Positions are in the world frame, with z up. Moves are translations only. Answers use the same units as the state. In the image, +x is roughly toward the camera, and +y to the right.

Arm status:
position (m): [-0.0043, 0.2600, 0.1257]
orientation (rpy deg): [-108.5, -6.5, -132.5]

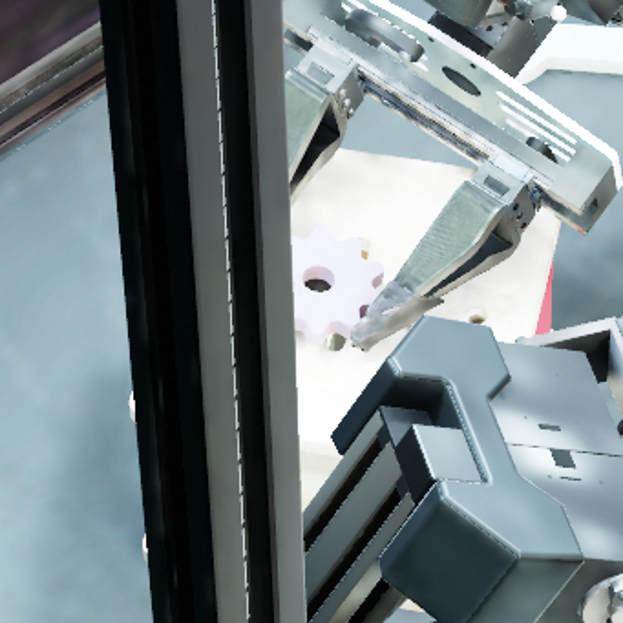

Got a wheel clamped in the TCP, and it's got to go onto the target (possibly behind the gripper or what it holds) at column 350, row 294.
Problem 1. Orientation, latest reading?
[-108.5, -6.5, -132.5]
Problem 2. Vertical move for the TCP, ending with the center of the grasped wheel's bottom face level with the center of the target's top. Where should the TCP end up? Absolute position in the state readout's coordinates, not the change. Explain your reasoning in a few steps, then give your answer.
Now at [-0.0043, 0.2600, 0.1257]
Move by [0.0000, 0.0000, -0.0099]
x: -0.0043 + 0.0000 = -0.0043
y: 0.2600 + 0.0000 = 0.2600
z: 0.1257 - 0.0099 = 0.1158
=> [-0.0043, 0.2600, 0.1158]
